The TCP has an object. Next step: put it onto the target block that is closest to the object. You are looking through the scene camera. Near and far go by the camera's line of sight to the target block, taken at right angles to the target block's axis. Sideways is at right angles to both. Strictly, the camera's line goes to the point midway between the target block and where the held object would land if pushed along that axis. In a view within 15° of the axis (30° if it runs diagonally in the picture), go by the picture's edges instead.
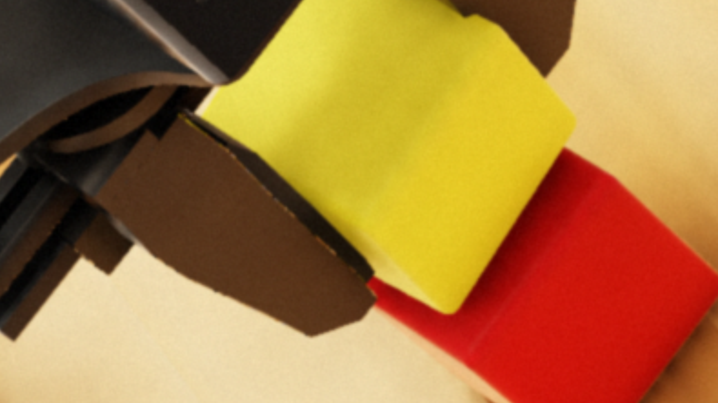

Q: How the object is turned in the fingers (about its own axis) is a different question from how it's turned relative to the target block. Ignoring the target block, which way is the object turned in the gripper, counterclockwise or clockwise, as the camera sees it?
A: It's turned counterclockwise in the gripper.
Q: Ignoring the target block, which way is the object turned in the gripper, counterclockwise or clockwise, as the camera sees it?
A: It's turned counterclockwise in the gripper.
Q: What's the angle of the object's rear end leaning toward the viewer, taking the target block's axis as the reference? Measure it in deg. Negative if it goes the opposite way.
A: 15
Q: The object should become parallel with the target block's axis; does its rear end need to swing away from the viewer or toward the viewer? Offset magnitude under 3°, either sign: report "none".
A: Away
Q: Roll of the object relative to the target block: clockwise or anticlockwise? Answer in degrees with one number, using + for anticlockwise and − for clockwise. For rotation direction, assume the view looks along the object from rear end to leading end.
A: 6
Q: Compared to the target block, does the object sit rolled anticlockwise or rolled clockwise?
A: Anticlockwise
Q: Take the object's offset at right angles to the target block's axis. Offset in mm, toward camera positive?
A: -5.4 mm
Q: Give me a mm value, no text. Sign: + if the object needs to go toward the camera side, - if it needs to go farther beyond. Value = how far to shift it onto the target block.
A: 5.4
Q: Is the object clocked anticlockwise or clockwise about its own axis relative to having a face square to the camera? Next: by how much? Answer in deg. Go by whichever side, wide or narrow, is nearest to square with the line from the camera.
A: 17° anticlockwise
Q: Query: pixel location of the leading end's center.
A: [429, 174]
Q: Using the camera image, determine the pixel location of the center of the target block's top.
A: [470, 225]
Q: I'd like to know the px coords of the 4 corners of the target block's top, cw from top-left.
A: [474, 91], [612, 173], [466, 364], [332, 275]
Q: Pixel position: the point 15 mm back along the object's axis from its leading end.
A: [385, 126]
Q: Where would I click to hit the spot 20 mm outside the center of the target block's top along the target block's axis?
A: [382, 145]
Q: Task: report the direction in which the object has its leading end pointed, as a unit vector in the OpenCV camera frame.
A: [0.37, 0.42, 0.83]
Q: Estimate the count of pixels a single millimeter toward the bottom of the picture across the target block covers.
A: 8.0
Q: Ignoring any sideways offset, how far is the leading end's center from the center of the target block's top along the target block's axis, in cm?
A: 0.61 cm
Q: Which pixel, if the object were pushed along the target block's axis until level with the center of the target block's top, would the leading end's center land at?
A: [455, 198]
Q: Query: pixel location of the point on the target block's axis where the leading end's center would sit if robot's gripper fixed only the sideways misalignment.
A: [444, 201]
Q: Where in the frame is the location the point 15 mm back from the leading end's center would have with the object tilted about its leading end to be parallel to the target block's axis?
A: [363, 114]
